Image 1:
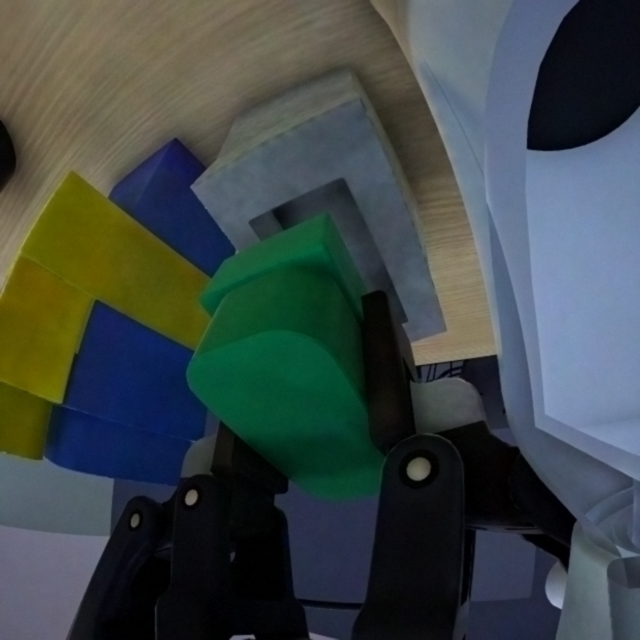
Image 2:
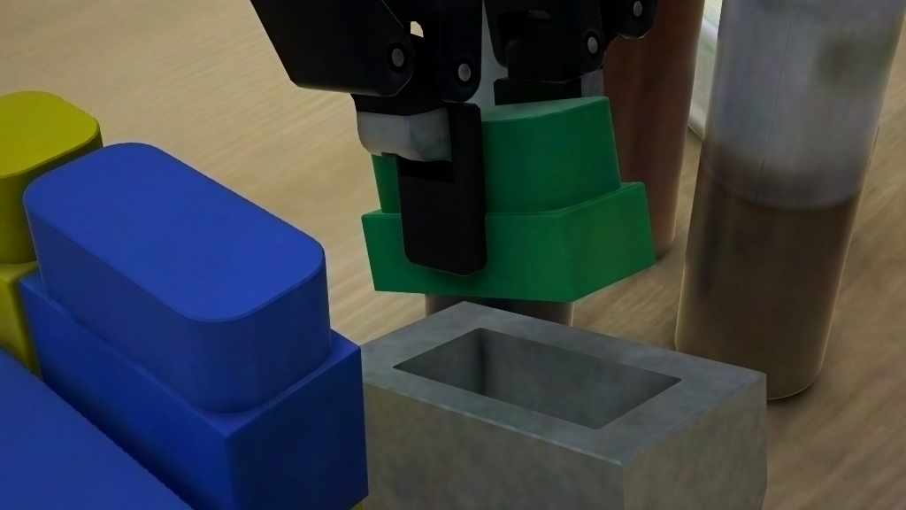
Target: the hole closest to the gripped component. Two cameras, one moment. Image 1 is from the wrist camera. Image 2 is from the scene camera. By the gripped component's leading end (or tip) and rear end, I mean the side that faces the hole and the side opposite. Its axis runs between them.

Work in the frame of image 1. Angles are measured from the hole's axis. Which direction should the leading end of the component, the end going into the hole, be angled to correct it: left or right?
left
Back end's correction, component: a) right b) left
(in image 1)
a
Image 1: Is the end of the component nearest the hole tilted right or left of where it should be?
right
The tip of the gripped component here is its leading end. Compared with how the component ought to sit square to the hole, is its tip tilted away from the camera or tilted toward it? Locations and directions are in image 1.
Away from the camera
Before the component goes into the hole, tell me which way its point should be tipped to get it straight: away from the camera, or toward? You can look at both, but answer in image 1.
Toward
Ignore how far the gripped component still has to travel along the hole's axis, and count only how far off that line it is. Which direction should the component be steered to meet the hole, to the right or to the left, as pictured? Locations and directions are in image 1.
It should be steered to the right.
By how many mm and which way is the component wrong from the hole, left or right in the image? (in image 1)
4.0 mm left
